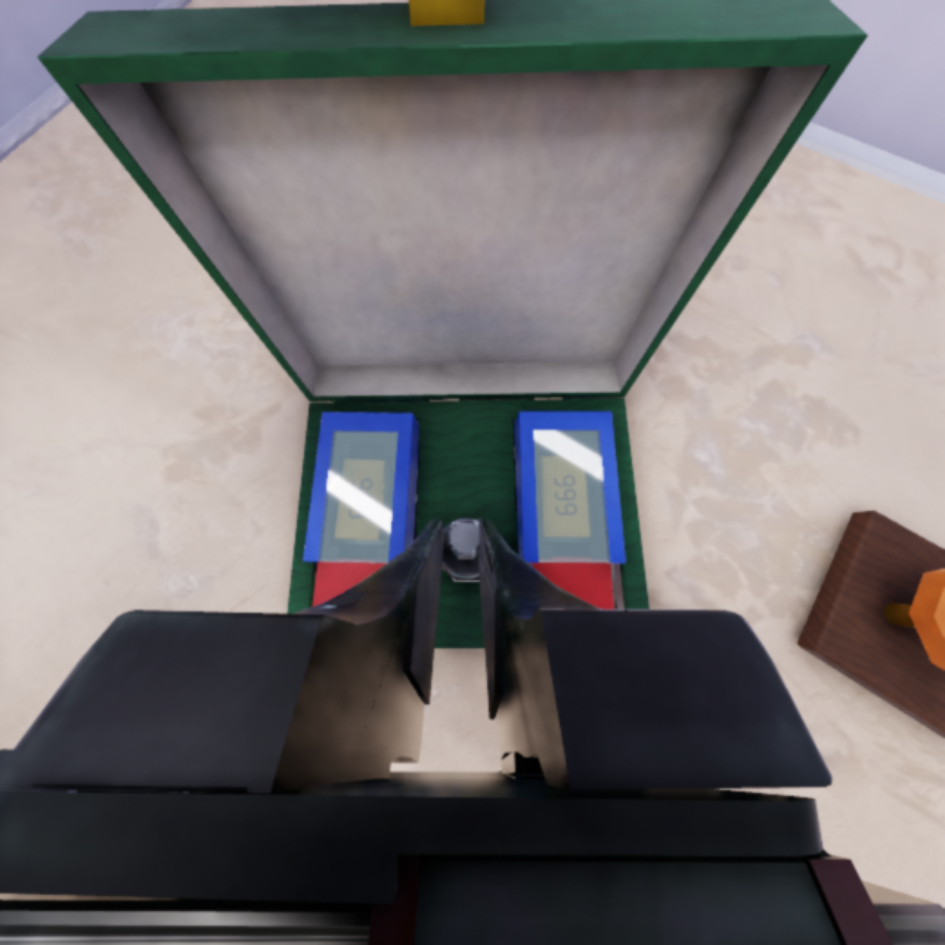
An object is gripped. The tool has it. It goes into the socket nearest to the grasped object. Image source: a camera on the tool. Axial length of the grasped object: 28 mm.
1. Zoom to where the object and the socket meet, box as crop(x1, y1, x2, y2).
crop(410, 460, 560, 610)
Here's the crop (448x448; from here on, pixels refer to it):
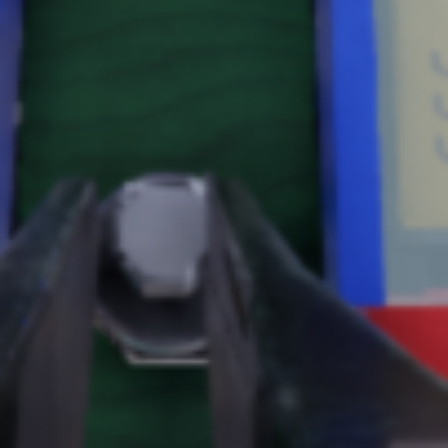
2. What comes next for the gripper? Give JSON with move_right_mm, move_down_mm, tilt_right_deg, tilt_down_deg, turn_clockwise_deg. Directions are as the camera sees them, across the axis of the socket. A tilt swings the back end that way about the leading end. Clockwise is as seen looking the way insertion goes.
{"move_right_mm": -0.3, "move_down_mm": 0.0, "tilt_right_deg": 0, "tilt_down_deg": 12, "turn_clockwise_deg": 0}
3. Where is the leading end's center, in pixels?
[169, 271]
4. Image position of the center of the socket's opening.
[169, 271]
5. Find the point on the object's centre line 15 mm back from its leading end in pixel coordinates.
[167, 251]
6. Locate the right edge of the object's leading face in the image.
[251, 271]
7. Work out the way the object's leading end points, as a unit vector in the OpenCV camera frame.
[0.01, 0.41, 0.91]
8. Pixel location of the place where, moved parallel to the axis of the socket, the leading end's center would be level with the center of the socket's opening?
[170, 271]
